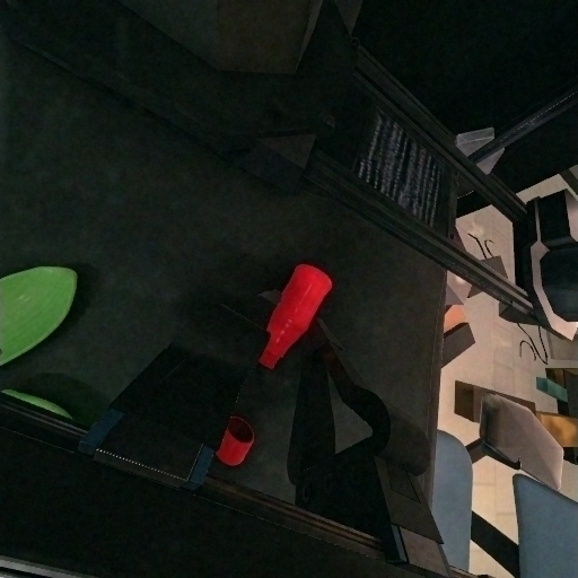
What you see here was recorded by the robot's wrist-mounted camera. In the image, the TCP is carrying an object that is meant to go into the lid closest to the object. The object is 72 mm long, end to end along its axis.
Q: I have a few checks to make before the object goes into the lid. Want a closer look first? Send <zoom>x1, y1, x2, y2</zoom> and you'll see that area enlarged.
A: <zoom>170, 250, 370, 450</zoom>
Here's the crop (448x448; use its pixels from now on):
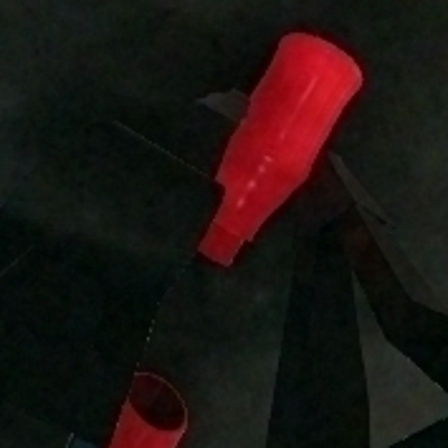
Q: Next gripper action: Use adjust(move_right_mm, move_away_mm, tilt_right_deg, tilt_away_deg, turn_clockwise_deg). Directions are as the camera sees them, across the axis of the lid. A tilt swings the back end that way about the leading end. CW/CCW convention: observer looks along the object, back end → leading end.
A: adjust(9.3, -2.9, 1, -1, 0)
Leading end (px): (208, 250)
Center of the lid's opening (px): (156, 400)
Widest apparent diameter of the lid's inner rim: 67 px
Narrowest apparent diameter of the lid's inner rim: 41 px
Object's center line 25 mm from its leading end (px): (252, 177)
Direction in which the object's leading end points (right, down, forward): [-0.52, 0.83, -0.20]
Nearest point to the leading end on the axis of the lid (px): (233, 270)
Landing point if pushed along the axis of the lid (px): (132, 373)
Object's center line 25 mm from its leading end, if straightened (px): (253, 177)
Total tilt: 1.0 degrees
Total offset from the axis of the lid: 9.8 mm
